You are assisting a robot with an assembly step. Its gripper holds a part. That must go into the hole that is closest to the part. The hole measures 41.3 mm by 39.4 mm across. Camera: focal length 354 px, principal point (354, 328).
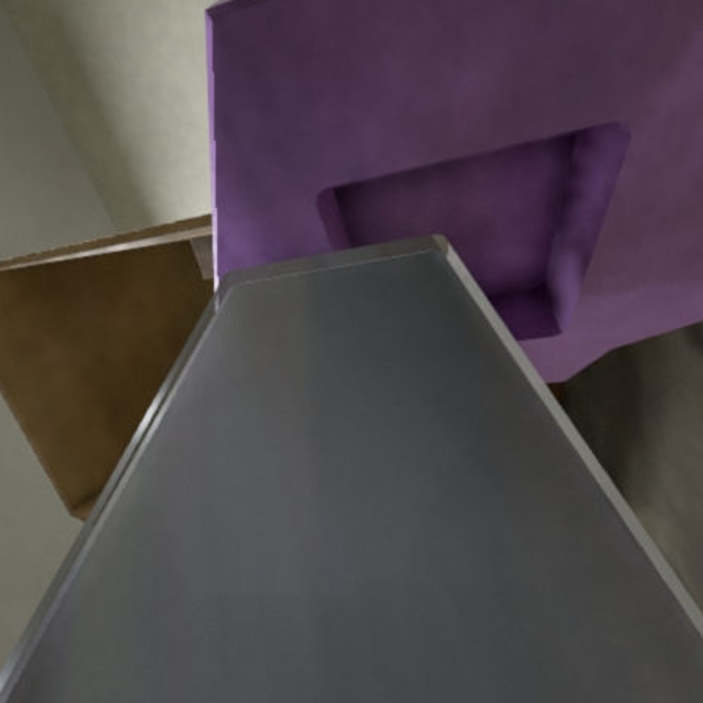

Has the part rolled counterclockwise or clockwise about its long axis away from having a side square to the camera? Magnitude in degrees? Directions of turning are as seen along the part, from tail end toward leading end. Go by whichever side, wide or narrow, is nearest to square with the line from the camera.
counterclockwise, 9.5 degrees
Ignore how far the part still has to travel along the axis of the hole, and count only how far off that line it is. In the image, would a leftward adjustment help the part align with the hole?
No
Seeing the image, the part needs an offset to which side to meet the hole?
The right
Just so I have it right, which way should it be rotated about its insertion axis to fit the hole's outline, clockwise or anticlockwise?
Anticlockwise
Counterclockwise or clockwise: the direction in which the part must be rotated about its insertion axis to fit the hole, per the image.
counterclockwise
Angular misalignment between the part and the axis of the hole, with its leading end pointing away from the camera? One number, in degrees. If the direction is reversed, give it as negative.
-14.6
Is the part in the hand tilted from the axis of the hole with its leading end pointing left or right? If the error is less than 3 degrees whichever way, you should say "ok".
ok
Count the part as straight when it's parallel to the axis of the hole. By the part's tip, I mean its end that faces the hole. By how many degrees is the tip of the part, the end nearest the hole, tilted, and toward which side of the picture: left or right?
2.1° to the left
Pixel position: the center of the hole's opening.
(462, 277)
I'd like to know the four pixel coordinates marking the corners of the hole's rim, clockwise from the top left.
(310, 191), (638, 115), (565, 335), (373, 359)
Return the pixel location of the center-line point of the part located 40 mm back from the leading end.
(375, 626)
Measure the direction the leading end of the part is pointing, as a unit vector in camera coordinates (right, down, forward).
[-0.06, -0.90, 0.43]
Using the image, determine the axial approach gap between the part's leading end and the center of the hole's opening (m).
0.0068 m
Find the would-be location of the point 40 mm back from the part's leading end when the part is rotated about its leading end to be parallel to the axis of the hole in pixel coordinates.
(341, 647)
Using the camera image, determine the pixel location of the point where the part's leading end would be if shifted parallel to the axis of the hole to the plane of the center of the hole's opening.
(353, 280)
